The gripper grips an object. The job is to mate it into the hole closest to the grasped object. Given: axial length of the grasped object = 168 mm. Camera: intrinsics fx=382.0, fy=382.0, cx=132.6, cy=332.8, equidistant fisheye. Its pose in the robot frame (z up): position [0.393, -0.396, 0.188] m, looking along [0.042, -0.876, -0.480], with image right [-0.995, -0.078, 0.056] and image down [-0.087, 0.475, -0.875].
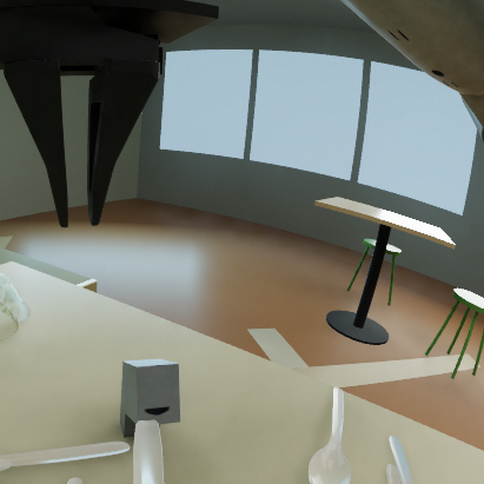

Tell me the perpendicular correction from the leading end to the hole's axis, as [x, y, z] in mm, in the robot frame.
[-8.4, -3.7, 1.8]
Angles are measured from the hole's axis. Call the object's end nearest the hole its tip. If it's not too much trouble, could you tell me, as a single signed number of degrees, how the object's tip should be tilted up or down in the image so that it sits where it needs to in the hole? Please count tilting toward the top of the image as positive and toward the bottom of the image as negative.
-2°
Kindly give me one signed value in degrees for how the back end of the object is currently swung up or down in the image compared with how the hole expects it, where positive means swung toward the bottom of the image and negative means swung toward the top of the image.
+2°
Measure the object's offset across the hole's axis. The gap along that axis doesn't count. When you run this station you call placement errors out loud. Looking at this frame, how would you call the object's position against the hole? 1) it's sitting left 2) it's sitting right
1
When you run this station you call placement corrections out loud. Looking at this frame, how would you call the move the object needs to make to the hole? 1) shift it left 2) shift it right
2
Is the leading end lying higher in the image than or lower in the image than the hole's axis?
Lower
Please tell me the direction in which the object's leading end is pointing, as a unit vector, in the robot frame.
[0.03, -0.90, -0.44]
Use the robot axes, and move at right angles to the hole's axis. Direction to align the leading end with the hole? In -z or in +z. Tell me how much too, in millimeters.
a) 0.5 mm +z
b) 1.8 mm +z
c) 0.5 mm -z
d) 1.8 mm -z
b
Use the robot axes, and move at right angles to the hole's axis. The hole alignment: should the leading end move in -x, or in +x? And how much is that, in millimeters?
-x, 8.4 mm
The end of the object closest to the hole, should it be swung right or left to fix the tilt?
It should be swung left.
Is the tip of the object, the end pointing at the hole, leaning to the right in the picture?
Yes
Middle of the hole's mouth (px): [157, 411]
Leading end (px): [147, 421]
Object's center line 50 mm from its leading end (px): [148, 453]
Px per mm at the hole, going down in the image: 1.7
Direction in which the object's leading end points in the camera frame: [0.02, -0.05, 1.00]
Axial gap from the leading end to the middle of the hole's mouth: 10.3 mm
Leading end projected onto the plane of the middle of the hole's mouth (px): [142, 416]
